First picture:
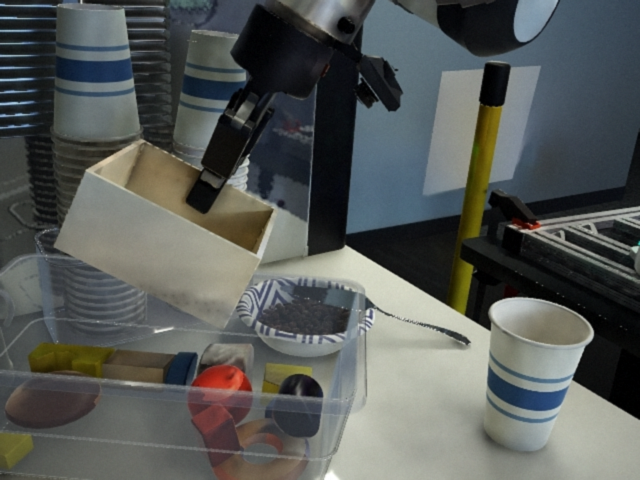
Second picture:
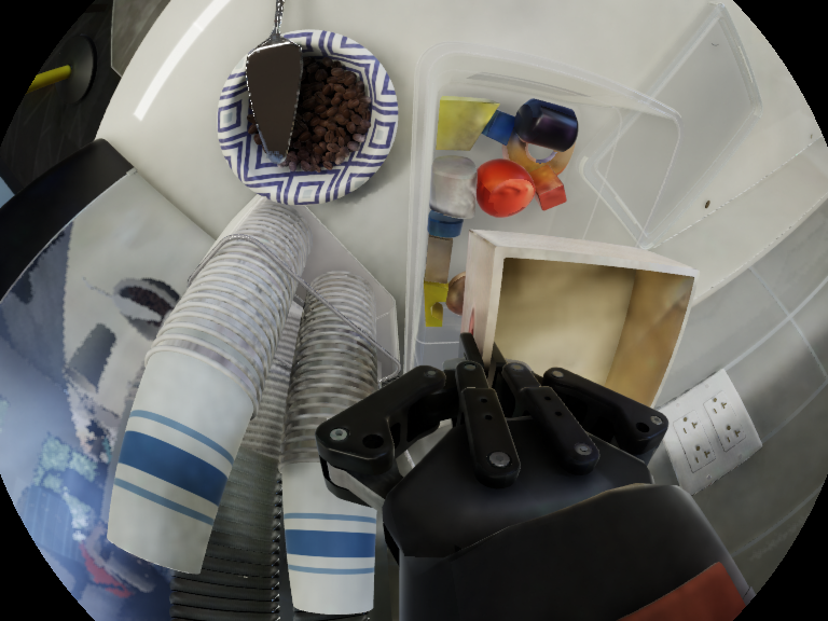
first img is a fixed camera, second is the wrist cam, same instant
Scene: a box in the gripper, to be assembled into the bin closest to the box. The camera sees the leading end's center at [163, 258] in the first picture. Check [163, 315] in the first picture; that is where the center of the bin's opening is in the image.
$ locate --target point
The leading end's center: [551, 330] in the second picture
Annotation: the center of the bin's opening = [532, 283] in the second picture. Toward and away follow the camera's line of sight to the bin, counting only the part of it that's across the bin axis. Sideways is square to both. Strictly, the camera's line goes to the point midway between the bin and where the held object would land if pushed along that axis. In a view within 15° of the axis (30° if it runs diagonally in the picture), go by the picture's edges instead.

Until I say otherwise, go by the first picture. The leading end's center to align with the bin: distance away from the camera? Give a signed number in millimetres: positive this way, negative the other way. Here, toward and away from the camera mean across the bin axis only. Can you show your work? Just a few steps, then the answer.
The first picture: leading end at [163, 258], bin at [163, 315]
The second picture: leading end at [551, 330], bin at [532, 283]
Let g be the gap along the axis, d the offset away from the first picture's camera, and s the offset to the right in the first picture
s ≈ 0.8 mm
In the first picture it looks 45.4 mm out along the axis: 0.88 g + 0.48 d = 45.4
In the second picture it looks -2.2 mm across the axis (right is positive): -0.93 d + 0.38 s = -2.2
Solving: g = 50.1 mm, d = 2.7 mm
=> -2.7
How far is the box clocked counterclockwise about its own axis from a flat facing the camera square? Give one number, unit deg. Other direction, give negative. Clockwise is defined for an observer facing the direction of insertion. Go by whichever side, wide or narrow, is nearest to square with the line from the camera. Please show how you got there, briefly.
Across its leading end, its midline runs from [86, 220] to [237, 295]
Square to the camera, that would run from [84, 222] to [238, 292]
So it's rolled about 5° clockwise
=> -5
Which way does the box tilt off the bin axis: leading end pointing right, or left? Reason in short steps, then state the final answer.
Leading end at [163, 258]
50 mm back along its center line: [189, 204]
If it were straight, that would be at [161, 198]
The difference has a component of 27.3 px right
At about 1.32 px/mm, that's 27.3 / 1.32 = 20.7 mm
Its back end leans asin(20.7 / 50) = 24° that way, so its leading end points left
=> Left
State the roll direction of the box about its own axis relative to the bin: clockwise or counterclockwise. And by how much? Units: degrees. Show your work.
Across its leading end, its midline runs from [86, 220] to [237, 295]
Matched to the bin, that would run from [86, 220] to [237, 295]
So it's rolled about 0°
=> 0°
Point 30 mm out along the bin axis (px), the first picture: [162, 282]
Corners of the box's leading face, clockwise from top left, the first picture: [52, 246], [114, 199], [248, 267], [223, 330]
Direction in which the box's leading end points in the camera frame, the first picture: [-0.47, 0.84, 0.28]
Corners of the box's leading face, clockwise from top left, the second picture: [468, 229], [640, 248], [599, 398], [452, 407]
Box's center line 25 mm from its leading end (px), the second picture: [566, 347]
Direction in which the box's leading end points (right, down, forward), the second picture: [-0.01, -0.37, 0.93]
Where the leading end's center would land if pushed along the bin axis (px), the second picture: [529, 283]
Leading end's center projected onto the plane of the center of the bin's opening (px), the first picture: [164, 314]
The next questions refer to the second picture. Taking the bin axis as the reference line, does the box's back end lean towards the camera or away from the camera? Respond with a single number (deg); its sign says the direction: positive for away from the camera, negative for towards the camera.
-22
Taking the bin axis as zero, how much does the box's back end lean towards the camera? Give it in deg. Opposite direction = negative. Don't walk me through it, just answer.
22
